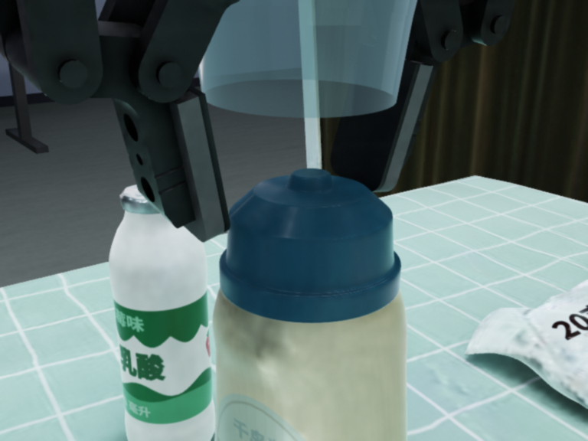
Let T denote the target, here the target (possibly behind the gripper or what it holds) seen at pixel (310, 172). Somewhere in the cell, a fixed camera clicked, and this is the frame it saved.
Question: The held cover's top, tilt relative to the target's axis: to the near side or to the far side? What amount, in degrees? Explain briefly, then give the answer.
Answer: If it were straight, the held cover would be seen about 81° from end-on
It's seen about 79° from end-on
Its top leans 81 - 79 = 2° to the near side, so its lower end points to the far side
Final answer: Near side, 2°
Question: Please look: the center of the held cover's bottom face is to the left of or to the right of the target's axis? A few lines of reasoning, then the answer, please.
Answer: Lower end at (299,96), target at (310,172)
Gap along the axis ≈ 19.6 mm
Pushed straight on, it lands at (299,172)
Its miss has a component of 10.5 px left
Scale that way ≈ 3.9 px/mm
Offset = 10.5 / 3.9 = 2.7 mm
Final answer: Left
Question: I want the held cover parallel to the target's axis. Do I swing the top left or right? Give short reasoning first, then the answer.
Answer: Lower end at (299,96)
20 mm back along its center line: (301,11)
If it were straight, that would be at (298,11)
The difference has a component of 2.6 px right
At about 4.23 px/mm, that's 2.6 / 4.23 = 0.6 mm
Its top leans asin(0.6 / 20) = 2° that way, so its lower end points left
Final answer: Left
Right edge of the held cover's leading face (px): (396,98)
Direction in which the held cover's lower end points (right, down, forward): [-0.02, 0.93, 0.37]
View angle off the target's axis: 75°
